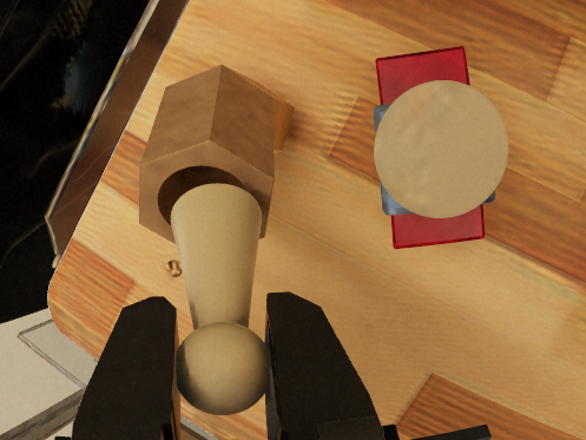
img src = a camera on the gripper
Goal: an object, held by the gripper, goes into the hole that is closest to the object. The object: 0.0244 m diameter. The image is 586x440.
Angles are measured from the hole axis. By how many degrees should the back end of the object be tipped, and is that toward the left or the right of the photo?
6°, toward the left.

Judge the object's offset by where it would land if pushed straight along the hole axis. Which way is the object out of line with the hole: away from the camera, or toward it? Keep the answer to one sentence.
It is out of line toward the camera.

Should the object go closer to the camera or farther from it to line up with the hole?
Farther

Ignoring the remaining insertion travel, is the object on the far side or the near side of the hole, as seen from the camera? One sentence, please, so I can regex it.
It is on the near side.

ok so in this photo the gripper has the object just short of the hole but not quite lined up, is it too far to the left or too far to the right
too far to the right
